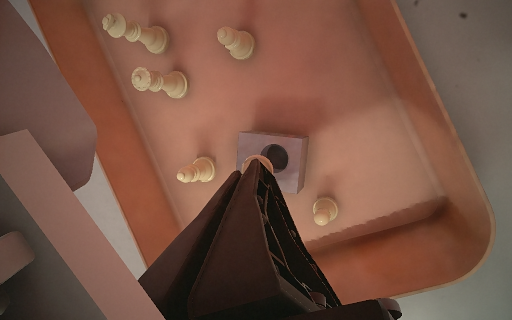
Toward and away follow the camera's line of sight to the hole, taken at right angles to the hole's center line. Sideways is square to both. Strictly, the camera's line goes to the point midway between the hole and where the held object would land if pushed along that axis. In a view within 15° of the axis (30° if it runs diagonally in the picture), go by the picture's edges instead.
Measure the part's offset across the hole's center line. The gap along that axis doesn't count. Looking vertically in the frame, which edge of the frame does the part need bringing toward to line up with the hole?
The top edge
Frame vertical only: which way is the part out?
Toward the bottom
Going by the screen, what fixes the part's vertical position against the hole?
Bring it higher
